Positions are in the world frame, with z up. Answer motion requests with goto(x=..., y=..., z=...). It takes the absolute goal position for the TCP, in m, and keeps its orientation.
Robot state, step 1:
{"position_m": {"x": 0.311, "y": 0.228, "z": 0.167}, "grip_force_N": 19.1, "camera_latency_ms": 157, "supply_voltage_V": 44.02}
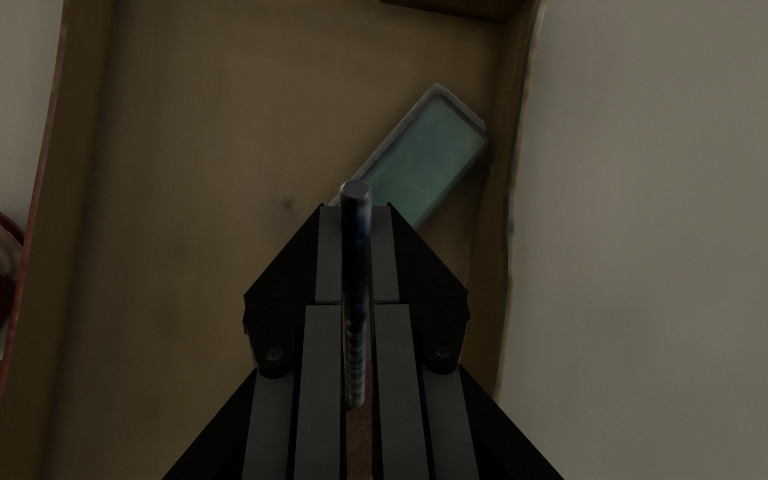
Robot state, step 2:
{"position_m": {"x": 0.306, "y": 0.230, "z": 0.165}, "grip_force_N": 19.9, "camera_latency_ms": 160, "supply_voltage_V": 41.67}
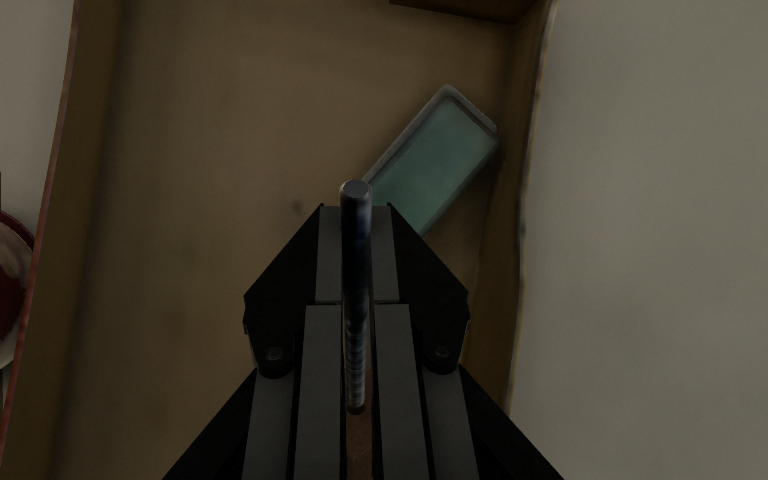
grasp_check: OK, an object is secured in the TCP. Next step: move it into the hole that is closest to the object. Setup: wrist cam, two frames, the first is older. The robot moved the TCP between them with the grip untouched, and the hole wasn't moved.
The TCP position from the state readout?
{"x": 0.306, "y": 0.230, "z": 0.165}

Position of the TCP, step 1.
{"x": 0.311, "y": 0.228, "z": 0.167}
